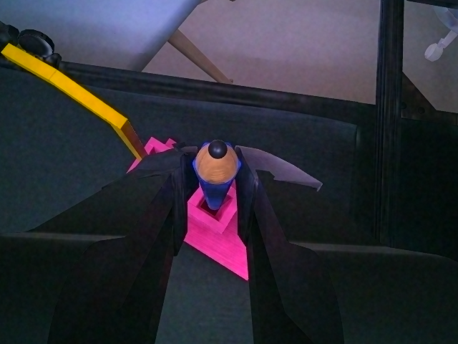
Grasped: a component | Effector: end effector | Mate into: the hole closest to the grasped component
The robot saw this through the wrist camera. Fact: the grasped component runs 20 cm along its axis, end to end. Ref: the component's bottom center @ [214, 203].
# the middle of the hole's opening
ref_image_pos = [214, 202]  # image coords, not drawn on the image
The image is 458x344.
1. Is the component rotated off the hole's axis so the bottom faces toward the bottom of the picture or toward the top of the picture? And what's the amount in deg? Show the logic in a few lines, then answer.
Bottom at [214, 203]
50 mm back along its center line: [214, 198]
If it were straight, that would be at [219, 197]
The difference has a component of 1.9 px toward the bottom of the picture
At about 1.66 px/mm, that's 1.9 / 1.66 = 1.1 mm
Its upper end leans asin(1.1 / 50) = 1° that way, so its bottom points toward the top of the picture
=> 1° up

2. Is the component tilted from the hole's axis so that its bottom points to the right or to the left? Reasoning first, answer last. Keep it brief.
Bottom at [214, 203]
50 mm back along its center line: [214, 198]
If it were straight, that would be at [219, 197]
The difference has a component of 5.0 px to the left
At about 1.66 px/mm, that's 5.0 / 1.66 = 3.0 mm
Its upper end leans asin(3.0 / 50) = 3° that way, so its bottom points to the right
=> Right

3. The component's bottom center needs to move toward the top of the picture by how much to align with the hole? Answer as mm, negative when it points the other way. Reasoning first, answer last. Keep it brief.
Bottom at [214, 203], hole at [214, 202]
Gap along the axis ≈ 2.6 mm
Pushed straight in, it lands at [214, 203]
Its miss has a component of 0.7 px toward the bottom of the picture
Scale that way ≈ 1.34 px/mm
Offset = 0.7 / 1.34 = 0.5 mm
=> 0.5
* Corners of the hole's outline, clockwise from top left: [210, 184], [232, 198], [219, 221], [196, 206]
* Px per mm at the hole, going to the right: 1.3
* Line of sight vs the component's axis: 3°
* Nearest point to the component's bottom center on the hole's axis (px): [214, 202]
